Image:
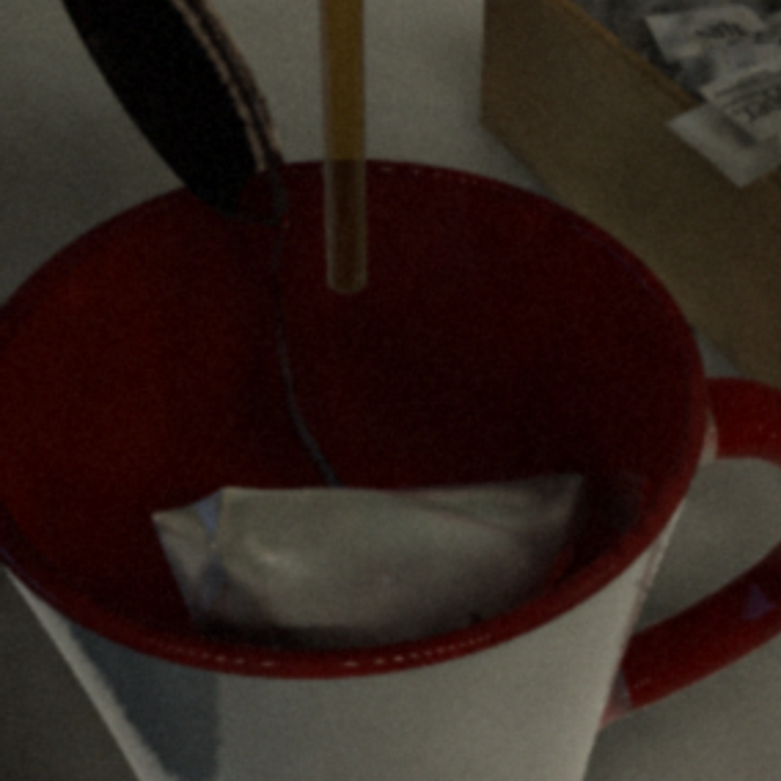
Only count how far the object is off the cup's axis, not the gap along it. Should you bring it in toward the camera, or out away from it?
In toward the camera
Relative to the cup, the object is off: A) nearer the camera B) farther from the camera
B
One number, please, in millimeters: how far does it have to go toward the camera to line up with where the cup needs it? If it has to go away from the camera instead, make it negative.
+6.2 mm
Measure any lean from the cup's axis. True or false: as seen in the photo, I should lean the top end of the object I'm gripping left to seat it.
True
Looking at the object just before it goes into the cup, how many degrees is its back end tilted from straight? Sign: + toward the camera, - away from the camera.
-9°
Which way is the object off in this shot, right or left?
It's off to the left.
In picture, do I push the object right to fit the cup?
Yes
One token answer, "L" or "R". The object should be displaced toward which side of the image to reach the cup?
R
